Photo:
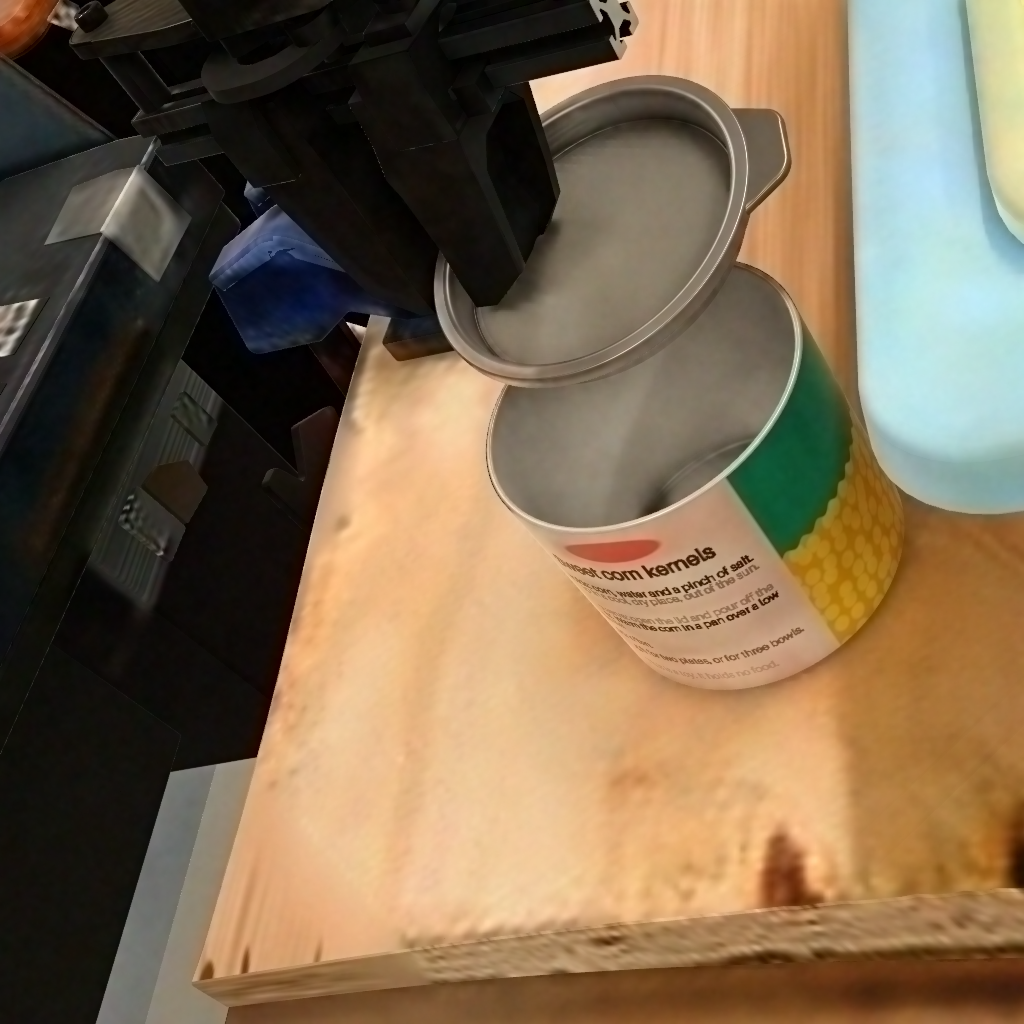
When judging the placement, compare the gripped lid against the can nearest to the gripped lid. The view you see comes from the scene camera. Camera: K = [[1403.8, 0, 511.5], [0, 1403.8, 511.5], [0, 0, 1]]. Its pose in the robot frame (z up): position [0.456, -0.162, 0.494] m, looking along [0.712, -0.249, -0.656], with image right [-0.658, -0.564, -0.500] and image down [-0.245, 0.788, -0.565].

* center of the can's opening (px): (634, 388)
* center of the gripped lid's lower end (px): (605, 251)
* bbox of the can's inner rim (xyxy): [491, 262, 795, 528]
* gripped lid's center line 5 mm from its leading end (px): (591, 235)
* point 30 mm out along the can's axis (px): (550, 269)
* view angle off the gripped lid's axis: 47°
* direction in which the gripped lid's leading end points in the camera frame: [0.53, 0.41, 0.74]
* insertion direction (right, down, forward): [0.50, 0.57, 0.66]
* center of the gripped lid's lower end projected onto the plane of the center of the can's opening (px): (635, 295)
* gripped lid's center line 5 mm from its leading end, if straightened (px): (592, 231)
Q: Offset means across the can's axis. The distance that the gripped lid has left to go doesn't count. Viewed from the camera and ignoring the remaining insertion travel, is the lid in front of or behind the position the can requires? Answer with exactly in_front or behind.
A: behind
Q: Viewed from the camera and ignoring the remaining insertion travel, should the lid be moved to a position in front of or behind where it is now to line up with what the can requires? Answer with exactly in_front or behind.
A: in_front
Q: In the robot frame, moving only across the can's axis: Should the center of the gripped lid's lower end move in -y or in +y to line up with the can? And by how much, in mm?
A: +y, 18.6 mm
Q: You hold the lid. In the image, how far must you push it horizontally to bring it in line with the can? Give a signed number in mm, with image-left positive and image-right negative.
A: +9.2 mm
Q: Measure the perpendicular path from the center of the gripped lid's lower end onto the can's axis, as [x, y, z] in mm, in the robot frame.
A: [-13.8, 18.6, 0.0]
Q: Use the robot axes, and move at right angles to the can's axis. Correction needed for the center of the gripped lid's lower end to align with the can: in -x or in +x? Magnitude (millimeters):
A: -x, 13.8 mm
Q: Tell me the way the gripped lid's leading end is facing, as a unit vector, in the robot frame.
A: [0.07, -0.16, -0.98]
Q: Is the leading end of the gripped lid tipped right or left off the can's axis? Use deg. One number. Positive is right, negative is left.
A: 6
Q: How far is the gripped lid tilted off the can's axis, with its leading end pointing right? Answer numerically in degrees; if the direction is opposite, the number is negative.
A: 6
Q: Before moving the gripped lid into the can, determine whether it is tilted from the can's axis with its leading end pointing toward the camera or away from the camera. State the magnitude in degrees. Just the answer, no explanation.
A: away, 8°
